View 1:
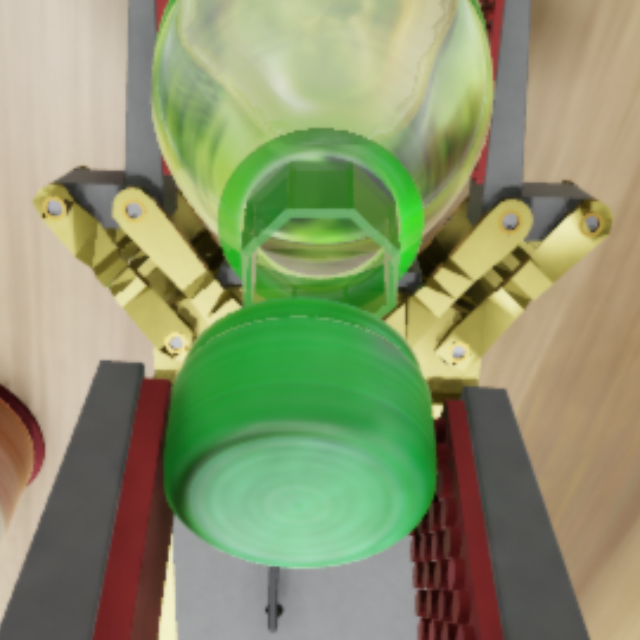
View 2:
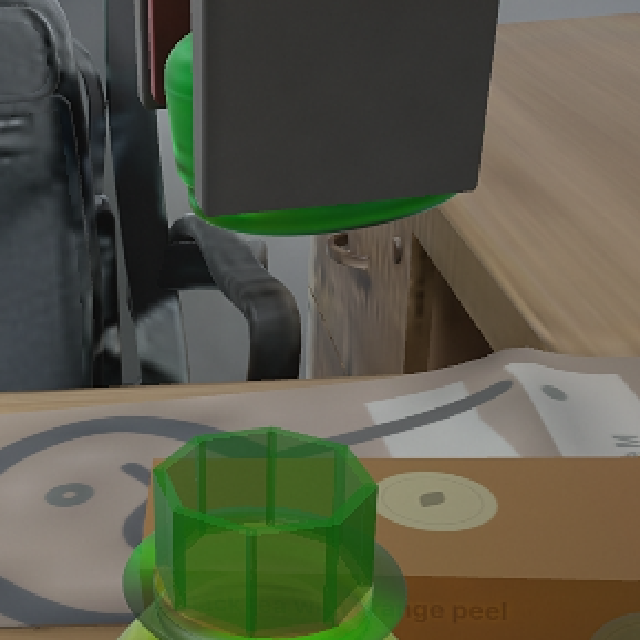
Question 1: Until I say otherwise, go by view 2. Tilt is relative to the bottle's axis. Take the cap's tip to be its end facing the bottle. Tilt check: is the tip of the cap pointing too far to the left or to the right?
right
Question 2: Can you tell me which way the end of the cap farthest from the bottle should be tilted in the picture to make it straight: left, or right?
Right
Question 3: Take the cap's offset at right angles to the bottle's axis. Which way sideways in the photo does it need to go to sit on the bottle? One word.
left
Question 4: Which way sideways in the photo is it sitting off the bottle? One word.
right
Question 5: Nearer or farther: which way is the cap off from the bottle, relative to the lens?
Farther
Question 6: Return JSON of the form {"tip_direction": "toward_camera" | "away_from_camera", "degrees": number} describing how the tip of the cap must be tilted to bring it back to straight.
{"tip_direction": "toward_camera", "degrees": 2}
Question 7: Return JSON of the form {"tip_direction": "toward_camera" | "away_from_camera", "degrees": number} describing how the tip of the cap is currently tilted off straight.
{"tip_direction": "away_from_camera", "degrees": 2}
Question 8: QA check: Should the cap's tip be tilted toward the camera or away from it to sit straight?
The tip should be tilted 2° toward the camera.
